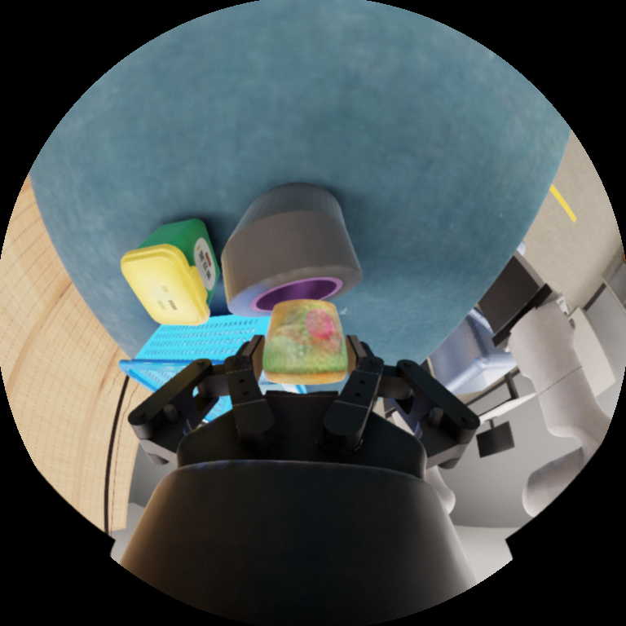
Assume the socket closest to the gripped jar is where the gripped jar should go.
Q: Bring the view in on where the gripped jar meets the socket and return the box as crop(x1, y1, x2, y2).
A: crop(210, 230, 390, 410)
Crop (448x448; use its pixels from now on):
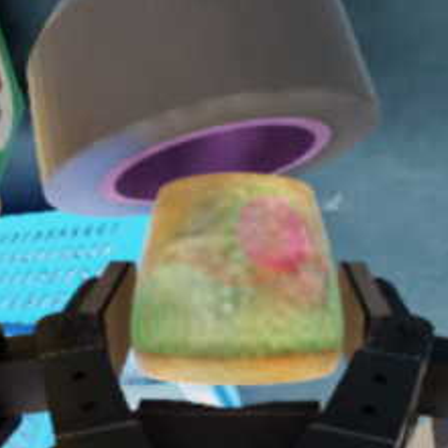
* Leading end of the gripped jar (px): (235, 189)
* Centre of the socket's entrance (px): (216, 167)
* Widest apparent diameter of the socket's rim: 207 px
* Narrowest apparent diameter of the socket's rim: 56 px
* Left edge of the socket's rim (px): (117, 193)
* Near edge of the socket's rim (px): (206, 135)
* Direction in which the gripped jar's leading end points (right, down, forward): [-0.01, -0.98, 0.18]
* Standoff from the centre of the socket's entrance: 0.7 cm
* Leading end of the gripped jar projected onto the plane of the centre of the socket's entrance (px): (229, 166)
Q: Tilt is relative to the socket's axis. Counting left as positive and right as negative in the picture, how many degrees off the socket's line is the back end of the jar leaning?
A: 14°
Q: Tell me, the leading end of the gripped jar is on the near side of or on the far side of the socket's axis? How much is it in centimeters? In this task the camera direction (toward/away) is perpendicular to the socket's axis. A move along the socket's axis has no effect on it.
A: Can't tell exactly from this view: probably between 0.1 cm to the far side and 1.1 cm to the far side. A closer look or another angle would help.
